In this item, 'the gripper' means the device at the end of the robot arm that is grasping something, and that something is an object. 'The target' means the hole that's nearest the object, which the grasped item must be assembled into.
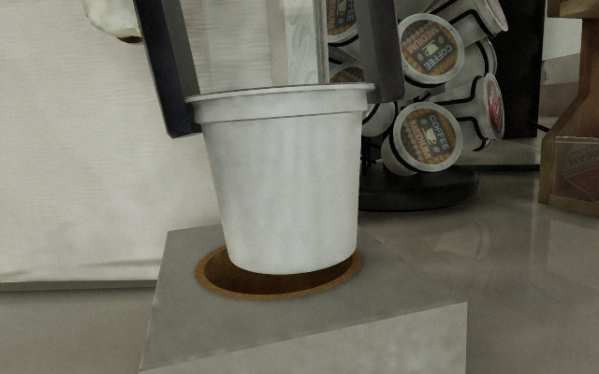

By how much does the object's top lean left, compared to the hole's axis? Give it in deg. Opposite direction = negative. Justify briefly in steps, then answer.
Bottom at x=292, y=250
30 mm back along its center line: x=284, y=147
If it were straight, that would be at x=285, y=147
The difference has a component of 1.2 px left
At about 3.61 px/mm, that's 1.2 / 3.61 = 0.3 mm
Its top leans asin(0.3 / 30) = 1° that way, so its bottom points right
Answer: +1

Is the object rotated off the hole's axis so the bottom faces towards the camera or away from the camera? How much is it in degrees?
Towards, 1 degree

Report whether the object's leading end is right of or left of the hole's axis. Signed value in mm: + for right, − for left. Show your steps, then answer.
Bottom at x=292, y=250, hole at x=278, y=259
Gap along the axis ≈ 3.0 mm
Pushed straight in, it lands at x=293, y=259
Its miss has a component of 14.6 px right
Scale that way ≈ 3.4 px/mm
Offset = 14.6 / 3.4 = 4.3 mm
Answer: +4.3
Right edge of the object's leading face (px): x=355, y=244
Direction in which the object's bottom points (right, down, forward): [0.07, 0.98, 0.18]
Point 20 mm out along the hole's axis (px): x=273, y=193
